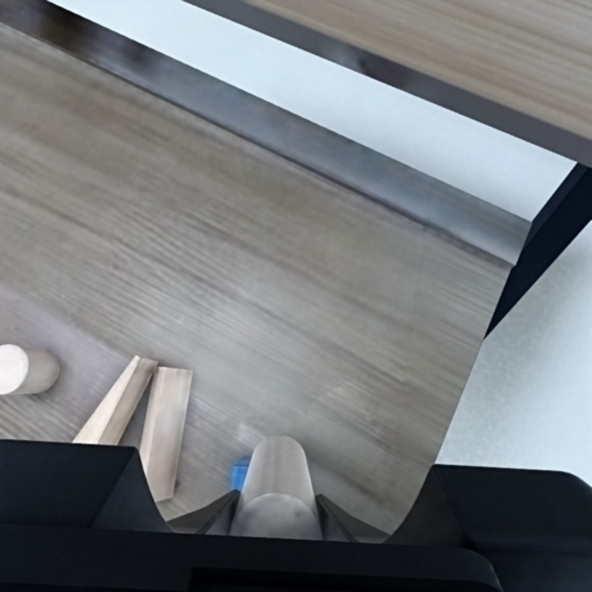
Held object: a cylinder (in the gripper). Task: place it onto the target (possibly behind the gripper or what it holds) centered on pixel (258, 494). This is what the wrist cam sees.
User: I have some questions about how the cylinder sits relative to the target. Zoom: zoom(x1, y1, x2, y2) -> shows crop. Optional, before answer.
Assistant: zoom(170, 340, 410, 580)
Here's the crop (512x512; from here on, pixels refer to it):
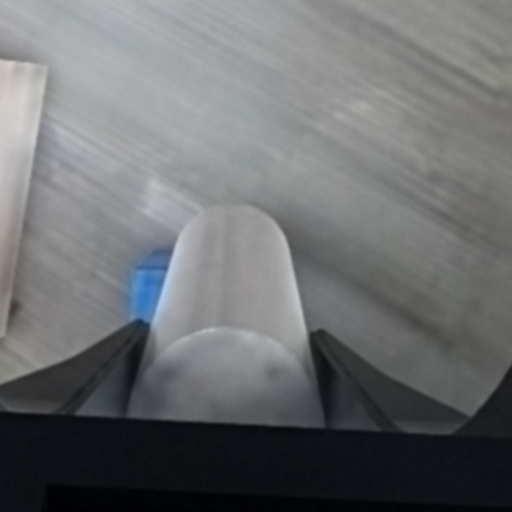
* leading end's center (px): (231, 262)
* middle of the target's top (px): (187, 330)
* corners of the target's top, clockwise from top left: (131, 268), (246, 268), (246, 394), (127, 394)
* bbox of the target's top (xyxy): [127, 268, 246, 394]
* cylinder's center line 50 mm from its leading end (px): (228, 336)
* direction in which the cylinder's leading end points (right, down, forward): [-0.03, 0.14, 0.99]
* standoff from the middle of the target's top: 4.7 mm
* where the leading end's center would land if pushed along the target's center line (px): (233, 259)
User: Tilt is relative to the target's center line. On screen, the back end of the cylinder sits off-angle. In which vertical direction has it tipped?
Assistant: Down
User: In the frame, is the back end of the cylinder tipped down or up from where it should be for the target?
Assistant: down
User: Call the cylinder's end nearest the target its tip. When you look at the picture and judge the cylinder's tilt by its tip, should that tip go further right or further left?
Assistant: The tip should go further right.
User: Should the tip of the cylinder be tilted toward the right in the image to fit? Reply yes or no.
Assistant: yes
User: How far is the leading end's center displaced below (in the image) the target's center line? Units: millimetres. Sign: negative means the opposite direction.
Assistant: -16.5
